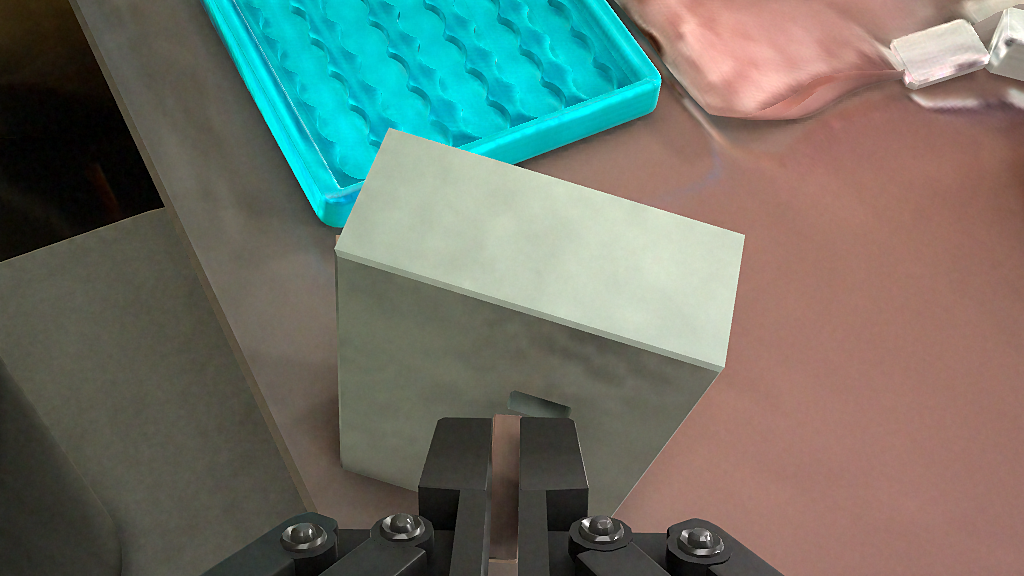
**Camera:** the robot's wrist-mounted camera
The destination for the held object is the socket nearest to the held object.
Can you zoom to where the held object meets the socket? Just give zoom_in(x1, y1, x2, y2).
zoom_in(330, 276, 630, 576)
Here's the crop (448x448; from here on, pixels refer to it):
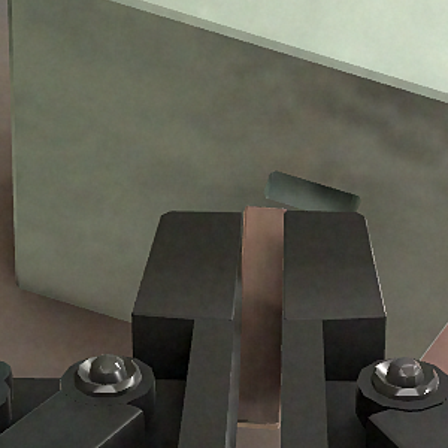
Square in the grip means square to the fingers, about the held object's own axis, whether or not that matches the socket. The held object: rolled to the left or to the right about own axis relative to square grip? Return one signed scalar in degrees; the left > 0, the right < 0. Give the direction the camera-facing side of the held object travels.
-5
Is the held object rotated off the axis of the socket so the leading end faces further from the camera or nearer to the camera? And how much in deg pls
further, 3 degrees
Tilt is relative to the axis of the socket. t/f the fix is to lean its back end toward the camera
false
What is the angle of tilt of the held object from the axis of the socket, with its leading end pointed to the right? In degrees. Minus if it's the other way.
-12
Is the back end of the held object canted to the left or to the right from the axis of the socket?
right
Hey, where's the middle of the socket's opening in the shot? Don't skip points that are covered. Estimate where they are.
[311, 197]
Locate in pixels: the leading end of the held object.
[265, 210]
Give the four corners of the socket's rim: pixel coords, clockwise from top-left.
[271, 169], [363, 197], [350, 223], [262, 196]
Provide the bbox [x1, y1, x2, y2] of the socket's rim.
[262, 169, 363, 223]
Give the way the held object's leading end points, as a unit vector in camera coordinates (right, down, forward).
[0.04, -0.81, 0.58]
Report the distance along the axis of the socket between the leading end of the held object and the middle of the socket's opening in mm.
3 mm
